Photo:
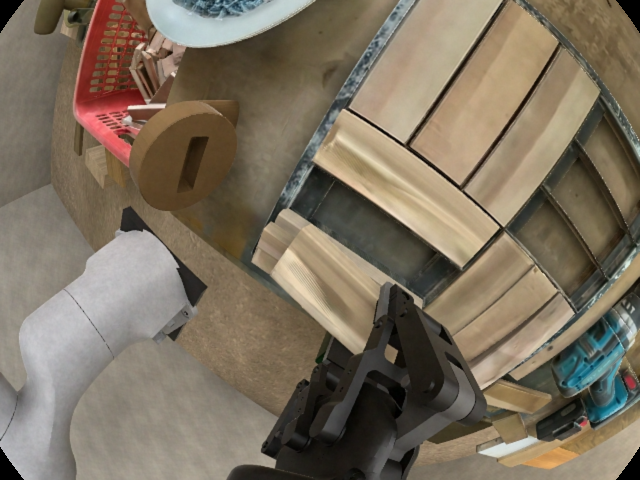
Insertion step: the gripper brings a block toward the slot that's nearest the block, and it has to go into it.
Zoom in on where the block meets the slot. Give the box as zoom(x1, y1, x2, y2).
zoom(60, 70, 350, 360)
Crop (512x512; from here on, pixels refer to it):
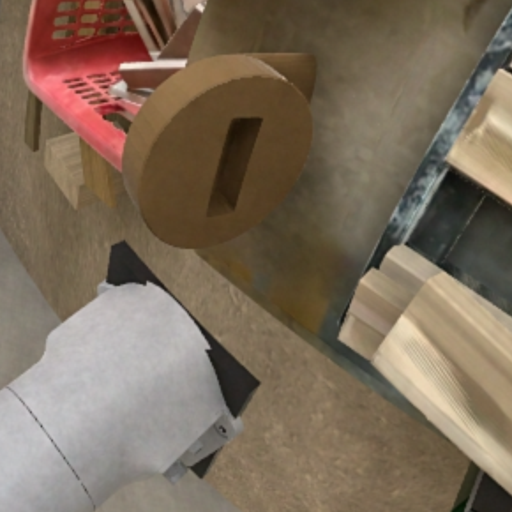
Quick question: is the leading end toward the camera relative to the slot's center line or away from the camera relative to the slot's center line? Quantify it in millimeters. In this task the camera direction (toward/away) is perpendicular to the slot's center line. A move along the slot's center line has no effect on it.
Away, 25.4 mm
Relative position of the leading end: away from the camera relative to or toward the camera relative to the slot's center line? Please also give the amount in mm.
Away, 25.4 mm
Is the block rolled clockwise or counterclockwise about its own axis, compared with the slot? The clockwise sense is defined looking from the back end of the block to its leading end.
Clockwise
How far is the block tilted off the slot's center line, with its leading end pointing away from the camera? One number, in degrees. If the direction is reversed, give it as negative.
-4
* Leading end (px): [404, 318]
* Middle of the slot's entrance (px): [232, 168]
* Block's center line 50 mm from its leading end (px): [499, 408]
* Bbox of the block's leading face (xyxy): [367, 270, 445, 362]
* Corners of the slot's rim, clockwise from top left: [231, 117], [263, 117], [234, 212], [205, 218]
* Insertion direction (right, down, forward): [-0.72, -0.66, 0.22]
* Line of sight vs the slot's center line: 46°
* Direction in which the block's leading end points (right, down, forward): [-0.72, -0.67, 0.15]
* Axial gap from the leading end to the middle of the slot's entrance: 92.9 mm
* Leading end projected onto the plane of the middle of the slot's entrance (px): [270, 182]
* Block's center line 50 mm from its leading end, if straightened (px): [499, 408]
